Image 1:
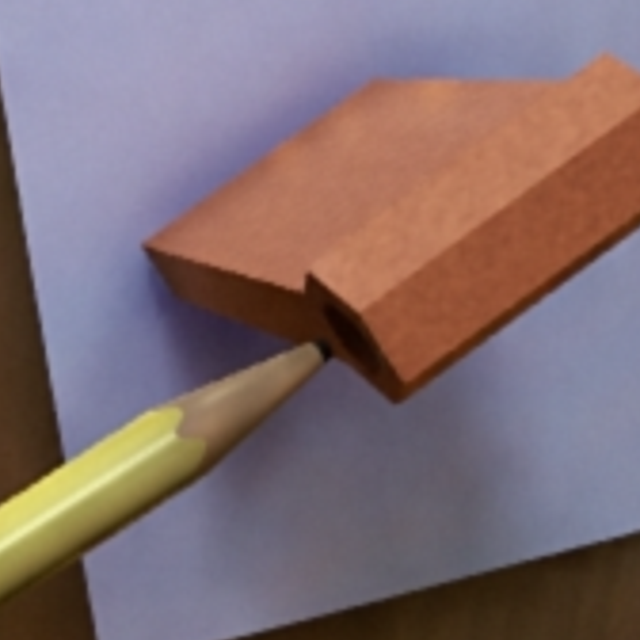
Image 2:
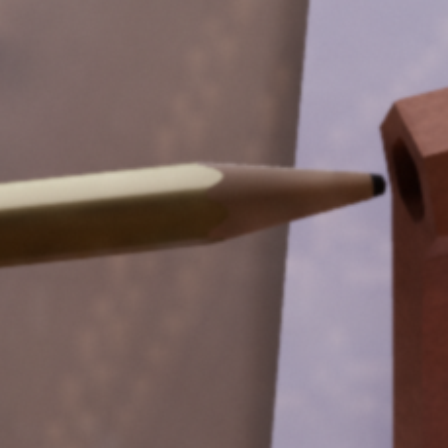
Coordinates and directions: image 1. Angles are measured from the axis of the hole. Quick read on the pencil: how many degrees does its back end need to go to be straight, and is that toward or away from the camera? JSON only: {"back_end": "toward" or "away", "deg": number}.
{"back_end": "away", "deg": 7}

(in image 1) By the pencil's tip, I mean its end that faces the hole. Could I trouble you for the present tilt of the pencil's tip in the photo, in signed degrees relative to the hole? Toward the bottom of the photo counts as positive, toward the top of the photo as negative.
+3°

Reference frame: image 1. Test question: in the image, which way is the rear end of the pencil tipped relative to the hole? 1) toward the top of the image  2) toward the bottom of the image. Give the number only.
1

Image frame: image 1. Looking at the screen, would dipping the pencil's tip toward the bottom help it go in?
No
